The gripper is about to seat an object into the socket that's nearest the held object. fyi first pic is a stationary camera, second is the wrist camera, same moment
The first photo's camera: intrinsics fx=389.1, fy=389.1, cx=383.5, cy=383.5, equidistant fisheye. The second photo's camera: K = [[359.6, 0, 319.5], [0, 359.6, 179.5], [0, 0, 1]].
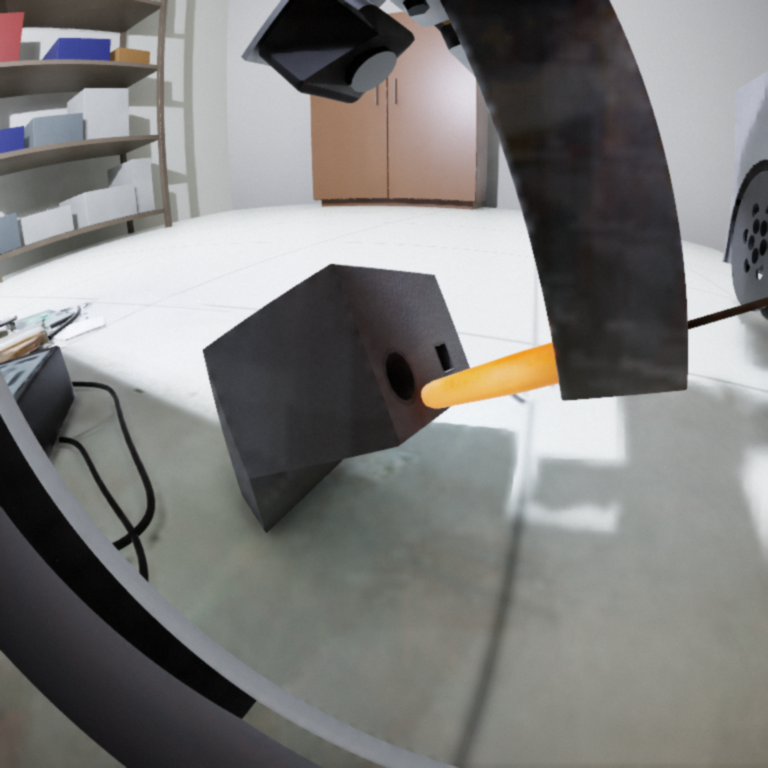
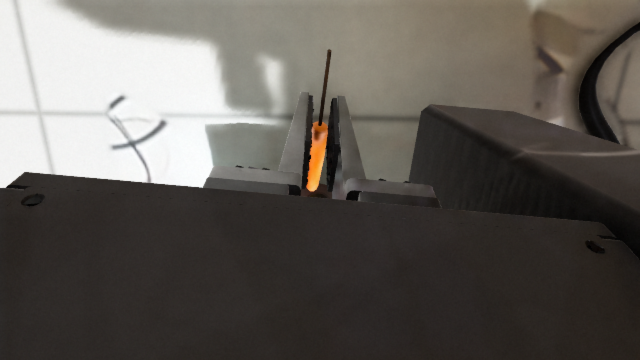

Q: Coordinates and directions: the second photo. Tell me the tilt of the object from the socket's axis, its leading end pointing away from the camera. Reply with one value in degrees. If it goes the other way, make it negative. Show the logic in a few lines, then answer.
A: Leading end at (311, 188)
50 mm back along its center line: (320, 118)
If it were straight, that would be at (313, 119)
The difference has a component of 0.9 px away from the camera
At about 1.3 px/mm, that's 0.9 / 1.3 = 0.7 mm
Its back end leans asin(0.7 / 50) = 1° that way, so its leading end points towards the camera
Answer: -1
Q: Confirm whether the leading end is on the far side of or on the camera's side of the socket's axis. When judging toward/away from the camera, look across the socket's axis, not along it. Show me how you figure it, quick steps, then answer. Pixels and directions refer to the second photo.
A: The second photo: leading end at (311, 188), socket at (318, 201)
The first photo: leading end at (426, 396), socket at (400, 376)
Let g be the gap along the axis, d the offset away from the second photo's camera, and s the offset to the right in the second photo
s ≈ -3.9 mm
In the second photo it looks 7.6 mm out along the axis: 0.63 g + 0.78 d + 0.01 s = 7.6
In the first photo it looks 7.1 mm across the axis (down is positive): 0.95 d + 0.3 s = 7.1
Solving: g = 1.3 mm, d = 8.7 mm
Answer: Far side
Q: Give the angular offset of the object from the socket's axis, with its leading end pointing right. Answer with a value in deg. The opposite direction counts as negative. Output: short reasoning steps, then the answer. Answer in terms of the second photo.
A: Leading end at (311, 188)
50 mm back along its center line: (320, 118)
If it were straight, that would be at (313, 119)
The difference has a component of 7.7 px right
At about 2.08 px/mm, that's 7.7 / 2.08 = 3.7 mm
Its back end leans asin(3.7 / 50) = 4° that way, so its leading end points left
Answer: -4
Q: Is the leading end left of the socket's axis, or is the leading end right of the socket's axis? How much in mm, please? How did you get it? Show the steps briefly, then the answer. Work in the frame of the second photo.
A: Leading end at (311, 188), socket at (318, 201)
Gap along the axis ≈ 1.4 mm
Pushed straight in, it lands at (311, 189)
Its miss has a component of 6.8 px left
Scale that way ≈ 1.74 px/mm
Offset = 6.8 / 1.74 = 3.9 mm
Answer: 3.9 mm left
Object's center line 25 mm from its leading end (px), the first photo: (520, 372)
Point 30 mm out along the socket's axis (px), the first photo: (520, 333)
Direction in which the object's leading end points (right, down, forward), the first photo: [-0.78, 0.24, 0.58]
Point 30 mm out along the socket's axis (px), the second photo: (319, 164)
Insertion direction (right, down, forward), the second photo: [-0.03, 0.68, 0.74]
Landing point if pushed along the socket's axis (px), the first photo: (421, 398)
